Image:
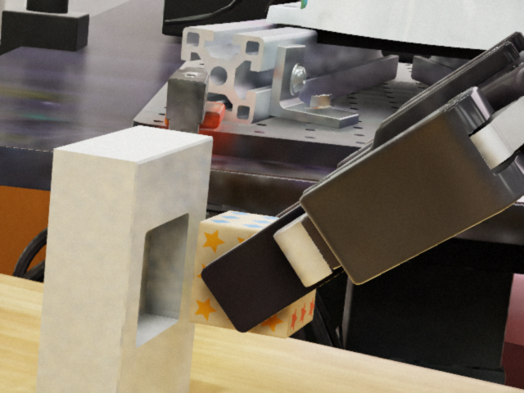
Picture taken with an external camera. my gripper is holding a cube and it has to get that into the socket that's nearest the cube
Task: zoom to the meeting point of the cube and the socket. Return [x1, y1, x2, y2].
[60, 93, 360, 393]
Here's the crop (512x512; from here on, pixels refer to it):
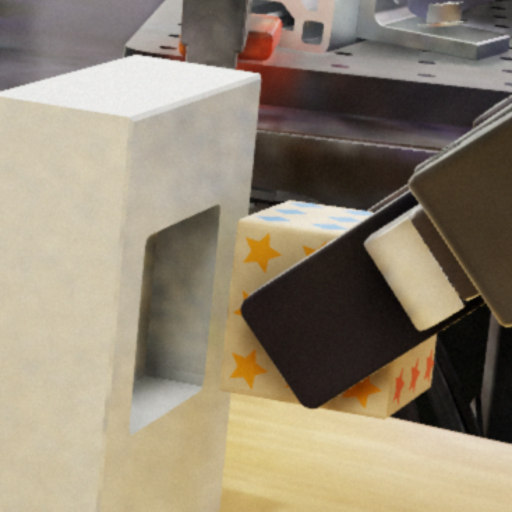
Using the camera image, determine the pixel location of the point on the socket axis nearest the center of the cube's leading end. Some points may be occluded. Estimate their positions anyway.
(211, 322)
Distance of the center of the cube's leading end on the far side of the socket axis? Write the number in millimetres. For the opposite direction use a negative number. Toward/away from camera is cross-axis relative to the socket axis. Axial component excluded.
19
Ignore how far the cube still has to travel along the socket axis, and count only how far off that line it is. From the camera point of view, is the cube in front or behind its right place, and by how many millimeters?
Behind, 19 mm
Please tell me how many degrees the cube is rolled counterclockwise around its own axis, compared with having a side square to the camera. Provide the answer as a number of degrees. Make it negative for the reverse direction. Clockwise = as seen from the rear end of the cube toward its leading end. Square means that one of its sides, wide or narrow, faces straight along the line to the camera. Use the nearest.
11
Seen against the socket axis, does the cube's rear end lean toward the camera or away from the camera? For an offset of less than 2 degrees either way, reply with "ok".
ok
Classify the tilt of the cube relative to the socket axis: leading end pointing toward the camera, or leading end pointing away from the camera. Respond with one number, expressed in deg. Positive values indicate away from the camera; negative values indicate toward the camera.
0
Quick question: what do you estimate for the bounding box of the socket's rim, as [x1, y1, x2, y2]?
[128, 202, 221, 437]
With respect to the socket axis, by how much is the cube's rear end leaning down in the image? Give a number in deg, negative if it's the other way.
-1
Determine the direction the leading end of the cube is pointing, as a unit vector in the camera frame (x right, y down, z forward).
[-0.95, -0.14, 0.28]
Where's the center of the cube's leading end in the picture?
(251, 292)
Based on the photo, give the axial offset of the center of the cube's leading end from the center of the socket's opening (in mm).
6 mm
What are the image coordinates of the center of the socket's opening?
(176, 316)
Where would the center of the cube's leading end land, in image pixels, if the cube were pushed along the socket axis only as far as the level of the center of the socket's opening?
(218, 286)
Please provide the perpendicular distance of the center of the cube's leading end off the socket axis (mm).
20 mm
